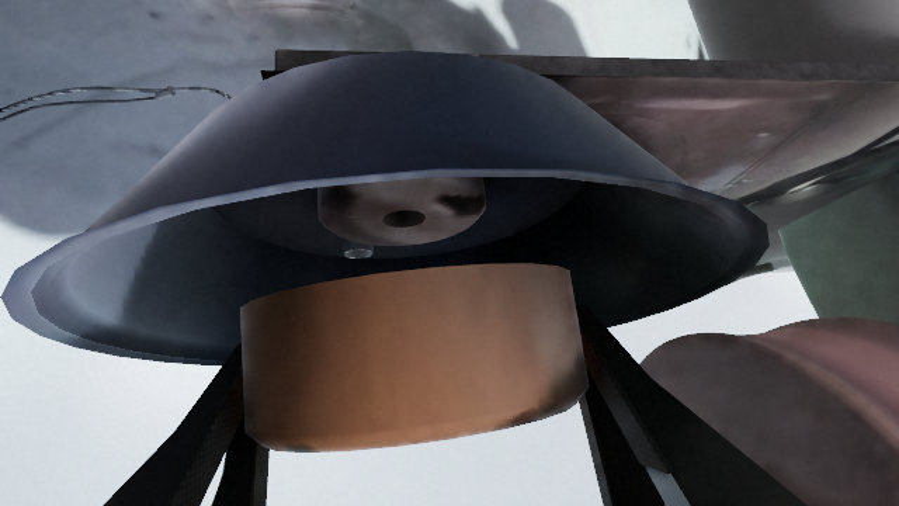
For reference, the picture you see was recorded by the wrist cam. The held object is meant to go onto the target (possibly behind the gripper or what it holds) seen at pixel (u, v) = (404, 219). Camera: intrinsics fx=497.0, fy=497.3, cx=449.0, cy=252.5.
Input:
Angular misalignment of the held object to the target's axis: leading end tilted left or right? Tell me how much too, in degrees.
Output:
left, 2°
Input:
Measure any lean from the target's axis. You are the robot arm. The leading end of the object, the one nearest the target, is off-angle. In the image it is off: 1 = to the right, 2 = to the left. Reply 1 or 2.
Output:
2
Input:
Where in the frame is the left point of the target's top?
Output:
[322, 225]
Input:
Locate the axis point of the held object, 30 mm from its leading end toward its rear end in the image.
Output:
[421, 402]
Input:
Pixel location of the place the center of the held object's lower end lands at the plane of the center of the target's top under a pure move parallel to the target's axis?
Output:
[403, 210]
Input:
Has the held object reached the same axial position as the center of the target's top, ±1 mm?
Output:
no
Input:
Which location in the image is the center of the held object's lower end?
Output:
[410, 296]
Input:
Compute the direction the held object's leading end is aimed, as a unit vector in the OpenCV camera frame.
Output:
[-0.12, -0.97, 0.19]
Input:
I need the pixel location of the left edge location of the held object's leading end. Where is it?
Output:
[248, 315]
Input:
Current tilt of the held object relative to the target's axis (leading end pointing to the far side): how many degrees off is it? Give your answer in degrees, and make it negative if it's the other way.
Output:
-8
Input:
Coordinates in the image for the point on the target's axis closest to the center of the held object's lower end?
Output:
[411, 302]
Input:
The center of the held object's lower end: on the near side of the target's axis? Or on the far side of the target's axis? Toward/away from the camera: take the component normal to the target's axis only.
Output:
near side
